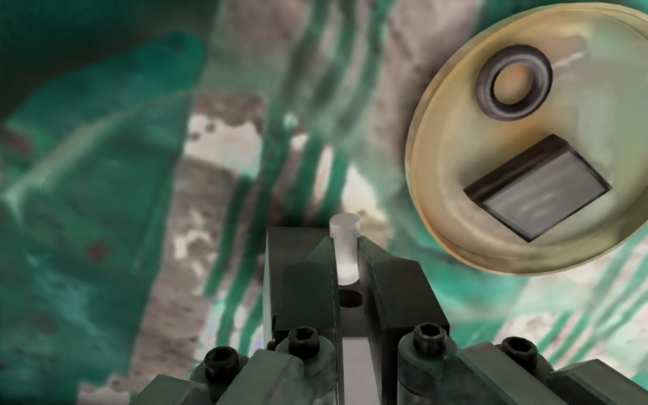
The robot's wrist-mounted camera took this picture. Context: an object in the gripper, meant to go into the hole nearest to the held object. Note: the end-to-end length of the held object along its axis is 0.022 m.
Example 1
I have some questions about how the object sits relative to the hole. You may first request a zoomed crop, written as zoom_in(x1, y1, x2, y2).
zoom_in(270, 200, 420, 350)
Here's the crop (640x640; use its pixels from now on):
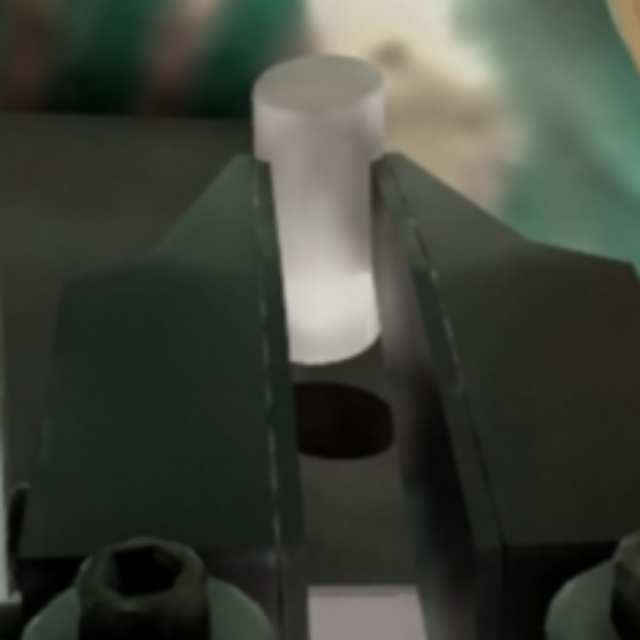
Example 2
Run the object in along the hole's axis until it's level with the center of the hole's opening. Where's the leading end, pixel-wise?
[303, 437]
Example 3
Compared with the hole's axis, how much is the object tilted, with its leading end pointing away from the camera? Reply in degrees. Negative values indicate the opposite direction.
2.6
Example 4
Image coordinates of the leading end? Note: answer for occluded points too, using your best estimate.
[321, 332]
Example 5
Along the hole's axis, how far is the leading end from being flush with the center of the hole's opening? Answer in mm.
10 mm
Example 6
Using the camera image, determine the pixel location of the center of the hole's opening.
[329, 418]
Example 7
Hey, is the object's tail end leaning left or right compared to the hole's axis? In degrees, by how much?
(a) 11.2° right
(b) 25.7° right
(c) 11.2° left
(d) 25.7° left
c
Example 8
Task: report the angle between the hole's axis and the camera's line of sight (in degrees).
52.7°
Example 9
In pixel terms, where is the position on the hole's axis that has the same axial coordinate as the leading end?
[347, 315]
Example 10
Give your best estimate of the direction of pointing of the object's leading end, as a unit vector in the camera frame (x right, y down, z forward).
[0.08, 0.89, 0.44]
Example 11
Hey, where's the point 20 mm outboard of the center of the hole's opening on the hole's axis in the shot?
[365, 209]
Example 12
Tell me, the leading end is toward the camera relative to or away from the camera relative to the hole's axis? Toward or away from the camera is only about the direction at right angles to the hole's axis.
toward
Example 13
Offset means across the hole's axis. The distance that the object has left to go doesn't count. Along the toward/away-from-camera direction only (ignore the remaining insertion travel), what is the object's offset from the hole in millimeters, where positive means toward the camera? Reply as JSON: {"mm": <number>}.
{"mm": 3}
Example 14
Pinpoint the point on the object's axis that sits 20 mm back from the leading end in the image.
[304, 107]
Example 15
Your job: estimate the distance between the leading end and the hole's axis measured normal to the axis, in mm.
3 mm
